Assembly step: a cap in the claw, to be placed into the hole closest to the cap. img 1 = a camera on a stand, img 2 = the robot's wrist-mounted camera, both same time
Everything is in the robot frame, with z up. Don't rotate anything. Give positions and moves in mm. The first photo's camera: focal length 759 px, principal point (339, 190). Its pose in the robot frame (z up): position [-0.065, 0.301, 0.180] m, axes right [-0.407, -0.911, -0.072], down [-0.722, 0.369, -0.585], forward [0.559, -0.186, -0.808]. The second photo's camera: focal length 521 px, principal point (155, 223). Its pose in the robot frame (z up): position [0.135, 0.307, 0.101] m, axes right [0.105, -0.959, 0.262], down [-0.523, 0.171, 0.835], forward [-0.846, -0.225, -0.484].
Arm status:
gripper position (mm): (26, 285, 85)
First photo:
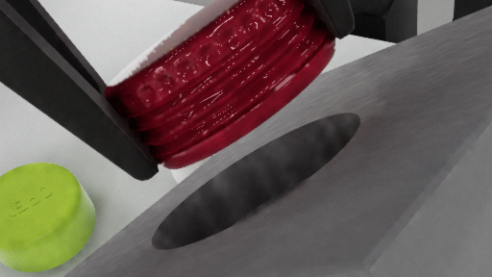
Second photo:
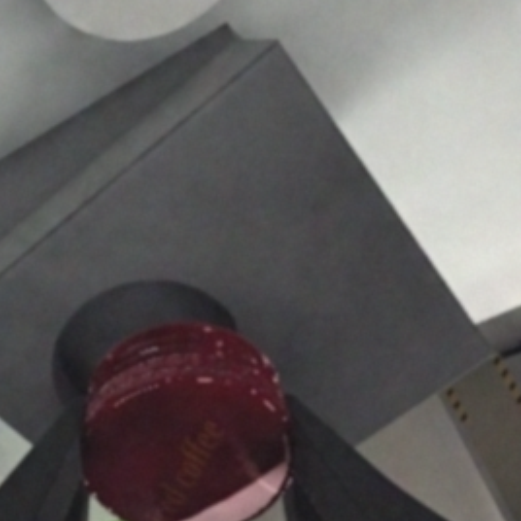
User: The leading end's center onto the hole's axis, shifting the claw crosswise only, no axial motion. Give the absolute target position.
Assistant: (25, 291, 84)
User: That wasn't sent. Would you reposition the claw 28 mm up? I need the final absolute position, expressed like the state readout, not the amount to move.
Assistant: (26, 285, 113)
